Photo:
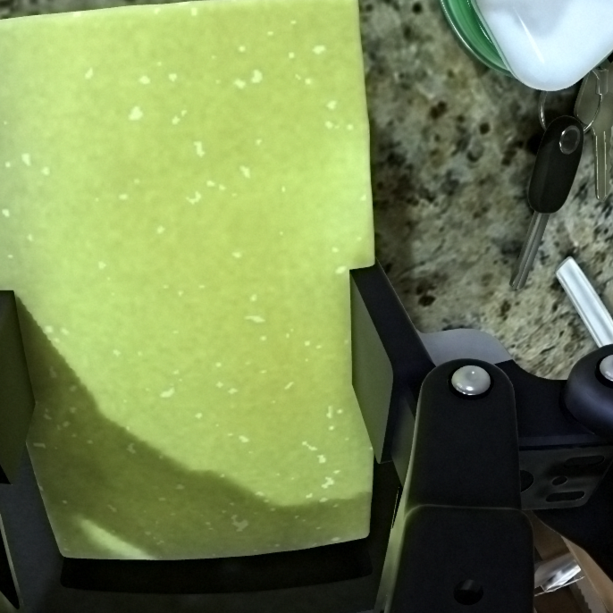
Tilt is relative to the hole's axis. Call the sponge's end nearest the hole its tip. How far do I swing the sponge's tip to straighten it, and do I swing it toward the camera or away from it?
12°, away from the camera
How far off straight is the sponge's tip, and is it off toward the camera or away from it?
12°, toward the camera
